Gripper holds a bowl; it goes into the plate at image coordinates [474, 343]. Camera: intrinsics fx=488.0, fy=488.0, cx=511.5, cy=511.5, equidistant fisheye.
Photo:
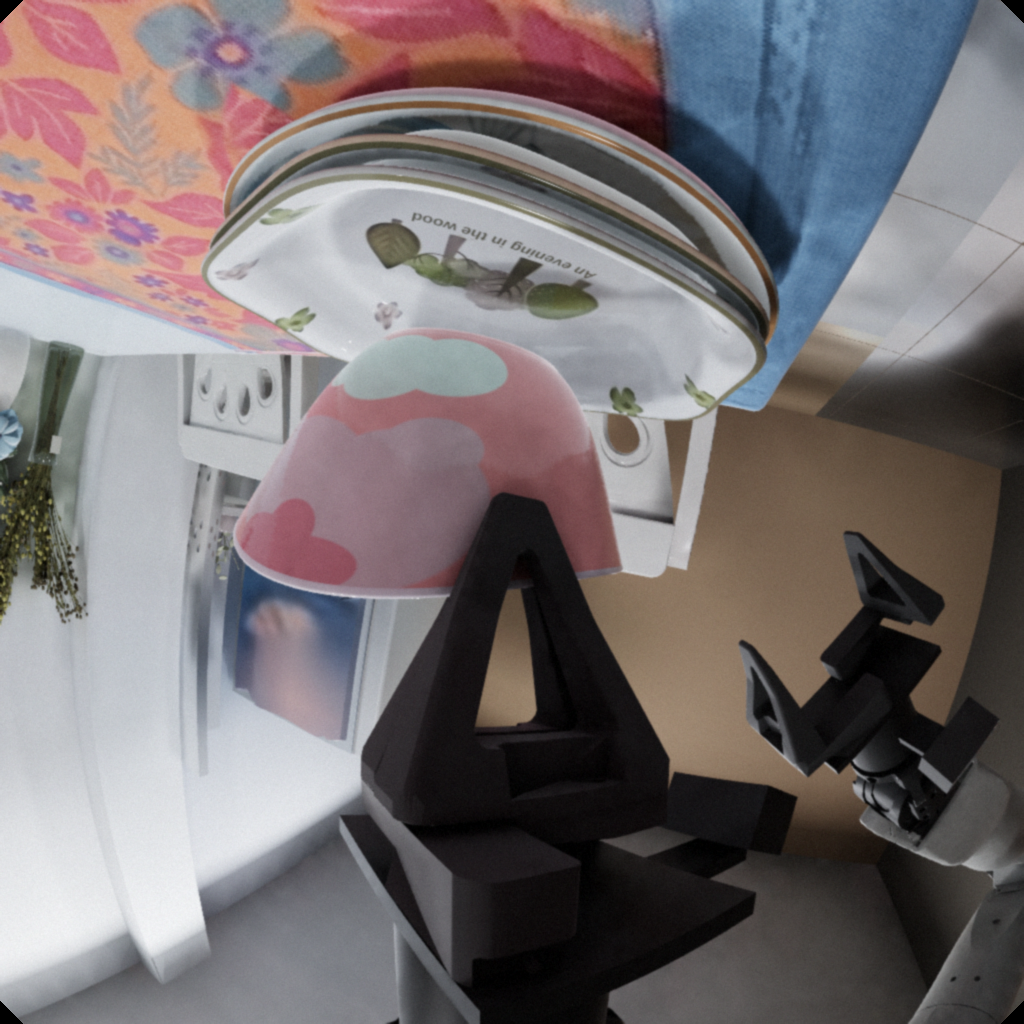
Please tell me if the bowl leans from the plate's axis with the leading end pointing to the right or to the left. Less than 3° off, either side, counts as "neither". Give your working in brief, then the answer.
Leading end at (471, 359)
50 mm back along its center line: (443, 486)
If it were straight, that would be at (441, 486)
The difference has a component of 1.9 px to the right
At about 2.64 px/mm, that's 1.9 / 2.64 = 0.7 mm
Its tail end leans asin(0.7 / 50) = 1° that way, so its leading end points to the left
Answer: neither

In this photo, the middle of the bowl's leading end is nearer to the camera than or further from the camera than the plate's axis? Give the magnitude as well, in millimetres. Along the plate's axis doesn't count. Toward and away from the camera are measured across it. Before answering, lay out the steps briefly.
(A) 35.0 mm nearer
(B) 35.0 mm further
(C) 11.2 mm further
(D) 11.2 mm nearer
Leading end at (471, 359), plate at (474, 343)
Gap along the axis ≈ 3.6 mm
Pushed straight in, it lands at (473, 351)
Its miss has a component of 8.2 px further from the camera
Scale that way ≈ 0.73 px/mm
Offset = 8.2 / 0.73 = 11.2 mm
Answer: C
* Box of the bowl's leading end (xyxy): [382, 326, 561, 386]
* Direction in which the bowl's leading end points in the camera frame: [0.20, -0.98, -0.03]
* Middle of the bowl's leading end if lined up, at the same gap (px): (472, 352)
